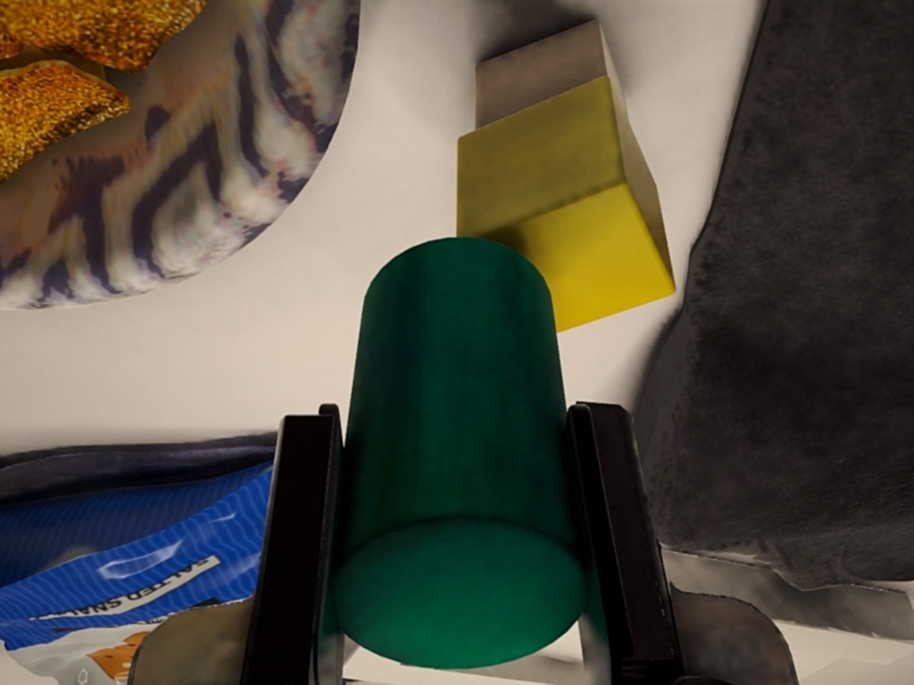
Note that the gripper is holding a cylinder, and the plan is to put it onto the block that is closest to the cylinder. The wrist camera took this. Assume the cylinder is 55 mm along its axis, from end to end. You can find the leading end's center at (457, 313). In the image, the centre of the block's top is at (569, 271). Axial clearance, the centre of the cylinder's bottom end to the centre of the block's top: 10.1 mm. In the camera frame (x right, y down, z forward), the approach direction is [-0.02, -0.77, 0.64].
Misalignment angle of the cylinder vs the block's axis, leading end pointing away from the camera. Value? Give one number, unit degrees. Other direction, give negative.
10
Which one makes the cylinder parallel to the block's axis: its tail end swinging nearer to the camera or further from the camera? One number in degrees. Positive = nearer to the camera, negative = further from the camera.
-10
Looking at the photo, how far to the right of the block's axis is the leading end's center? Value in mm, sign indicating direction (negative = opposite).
-19.0
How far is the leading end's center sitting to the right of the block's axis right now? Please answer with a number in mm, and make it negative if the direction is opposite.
-19.0
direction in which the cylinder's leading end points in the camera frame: [-0.01, -0.64, 0.76]
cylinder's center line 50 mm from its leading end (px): (463, 570)
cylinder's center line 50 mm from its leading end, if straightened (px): (466, 606)
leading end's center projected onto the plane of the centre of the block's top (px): (456, 268)
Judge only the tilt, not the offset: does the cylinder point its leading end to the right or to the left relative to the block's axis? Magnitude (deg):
left, 1 deg
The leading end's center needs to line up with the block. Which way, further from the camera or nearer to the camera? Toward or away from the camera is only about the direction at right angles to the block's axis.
further
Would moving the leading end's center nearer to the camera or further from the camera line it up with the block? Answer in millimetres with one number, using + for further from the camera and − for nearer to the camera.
3.3
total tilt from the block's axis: 10 deg
